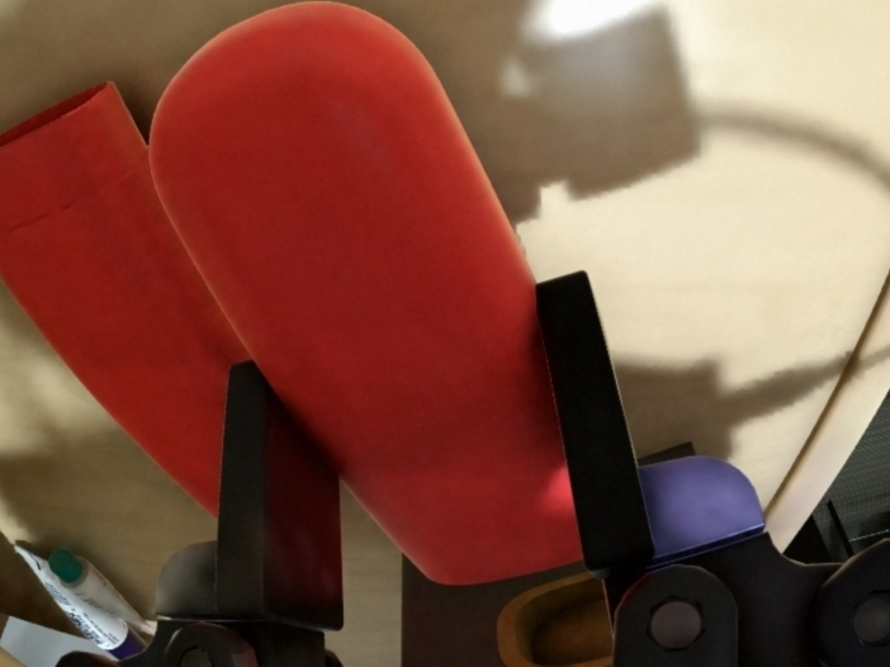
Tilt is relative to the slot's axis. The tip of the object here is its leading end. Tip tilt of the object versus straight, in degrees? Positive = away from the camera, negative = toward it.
+2°
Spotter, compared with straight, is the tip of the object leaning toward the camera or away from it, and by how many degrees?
Away from the camera, 2°
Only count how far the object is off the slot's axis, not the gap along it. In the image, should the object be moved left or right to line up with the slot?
Right
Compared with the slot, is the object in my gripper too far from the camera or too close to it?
It's too far from the camera.
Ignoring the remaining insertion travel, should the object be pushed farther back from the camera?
No.
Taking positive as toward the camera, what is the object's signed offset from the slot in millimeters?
-12.9 mm
